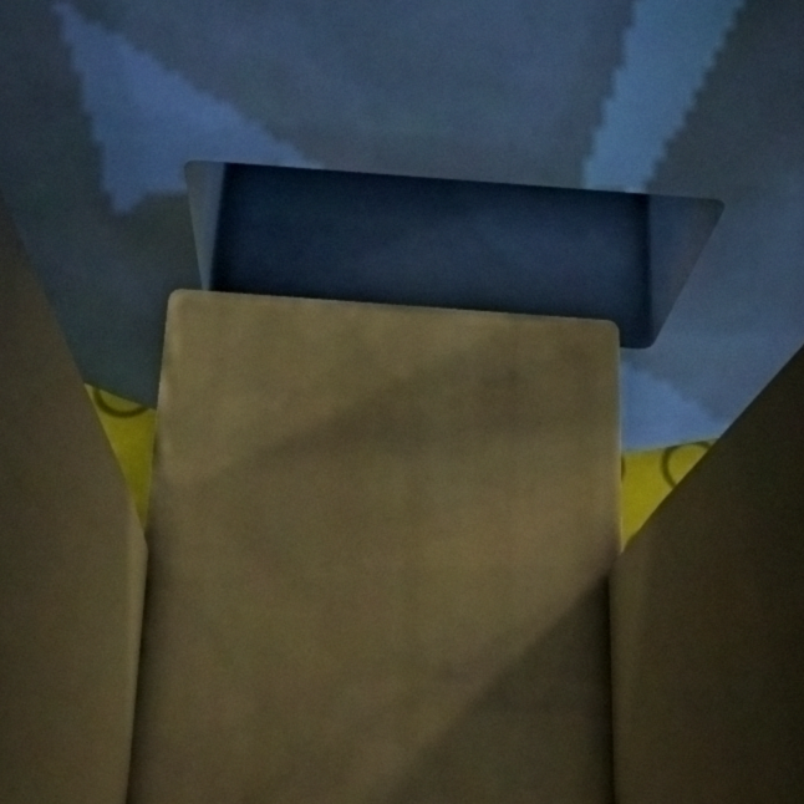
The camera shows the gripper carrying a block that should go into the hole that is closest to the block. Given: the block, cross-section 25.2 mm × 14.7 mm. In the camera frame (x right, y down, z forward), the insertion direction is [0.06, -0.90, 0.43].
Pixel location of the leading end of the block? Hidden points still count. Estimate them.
(385, 344)
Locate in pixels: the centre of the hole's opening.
(441, 264)
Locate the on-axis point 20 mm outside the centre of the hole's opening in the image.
(426, 576)
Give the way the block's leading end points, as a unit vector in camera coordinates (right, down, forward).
[0.05, -0.94, 0.34]
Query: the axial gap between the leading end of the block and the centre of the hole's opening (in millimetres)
6.0 mm
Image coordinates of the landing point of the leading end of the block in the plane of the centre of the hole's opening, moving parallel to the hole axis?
(391, 256)
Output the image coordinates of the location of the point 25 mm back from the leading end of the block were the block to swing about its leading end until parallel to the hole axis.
(358, 774)
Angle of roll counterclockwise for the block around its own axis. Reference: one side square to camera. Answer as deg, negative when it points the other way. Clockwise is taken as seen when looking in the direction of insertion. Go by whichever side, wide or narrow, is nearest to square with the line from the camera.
-4
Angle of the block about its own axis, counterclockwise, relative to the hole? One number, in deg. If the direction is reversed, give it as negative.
-3
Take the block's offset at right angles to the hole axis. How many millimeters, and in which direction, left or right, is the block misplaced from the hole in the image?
3.1 mm, left
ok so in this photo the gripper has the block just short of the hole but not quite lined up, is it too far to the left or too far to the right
too far to the left
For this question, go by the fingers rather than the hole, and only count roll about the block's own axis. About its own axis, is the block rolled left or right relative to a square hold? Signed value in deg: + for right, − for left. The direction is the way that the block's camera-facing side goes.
1
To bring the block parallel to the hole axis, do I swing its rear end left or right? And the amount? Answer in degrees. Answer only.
left, 1°
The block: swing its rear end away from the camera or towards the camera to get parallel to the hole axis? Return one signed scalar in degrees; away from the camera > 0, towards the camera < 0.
-5
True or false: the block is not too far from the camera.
True
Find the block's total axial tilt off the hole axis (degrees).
6°
